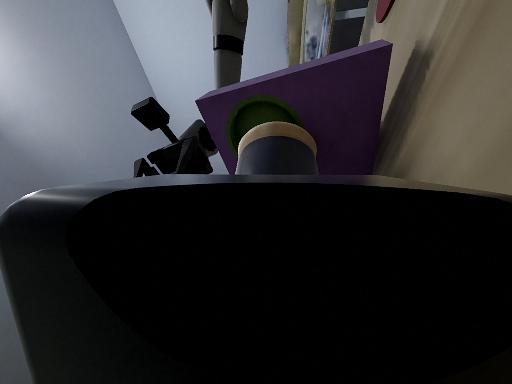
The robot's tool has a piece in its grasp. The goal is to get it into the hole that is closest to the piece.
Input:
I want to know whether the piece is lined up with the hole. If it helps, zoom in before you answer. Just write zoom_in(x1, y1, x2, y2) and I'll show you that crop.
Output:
zoom_in(160, 50, 360, 250)
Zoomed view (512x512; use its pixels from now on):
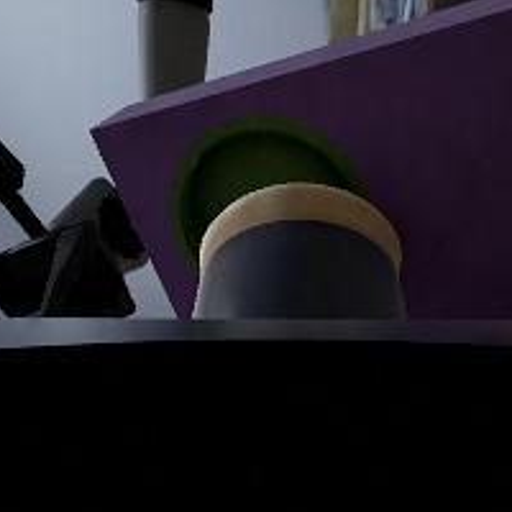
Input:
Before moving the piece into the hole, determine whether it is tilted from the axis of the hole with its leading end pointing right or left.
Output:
Left
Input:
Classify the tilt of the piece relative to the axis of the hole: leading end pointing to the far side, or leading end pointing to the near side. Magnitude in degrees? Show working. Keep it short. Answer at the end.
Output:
Leading end at (298, 263)
20 mm back along its center line: (297, 301)
If it were straight, that would be at (288, 290)
The difference has a component of 7.9 px to the far side
At about 2.08 px/mm, that's 7.9 / 2.08 = 3.8 mm
Its back end leans asin(3.8 / 20) = 11° that way, so its leading end points to the near side
=> Near side, 11°
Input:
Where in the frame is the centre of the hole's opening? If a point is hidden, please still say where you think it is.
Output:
(266, 230)
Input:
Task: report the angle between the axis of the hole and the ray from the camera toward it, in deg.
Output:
31°
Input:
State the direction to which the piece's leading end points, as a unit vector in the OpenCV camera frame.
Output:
[0.08, -0.86, 0.50]
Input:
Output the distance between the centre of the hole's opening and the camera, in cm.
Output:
21.0 cm
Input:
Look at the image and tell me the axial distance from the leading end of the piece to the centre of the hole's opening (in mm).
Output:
16.8 mm
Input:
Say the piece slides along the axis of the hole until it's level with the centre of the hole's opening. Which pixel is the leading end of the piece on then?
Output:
(305, 243)
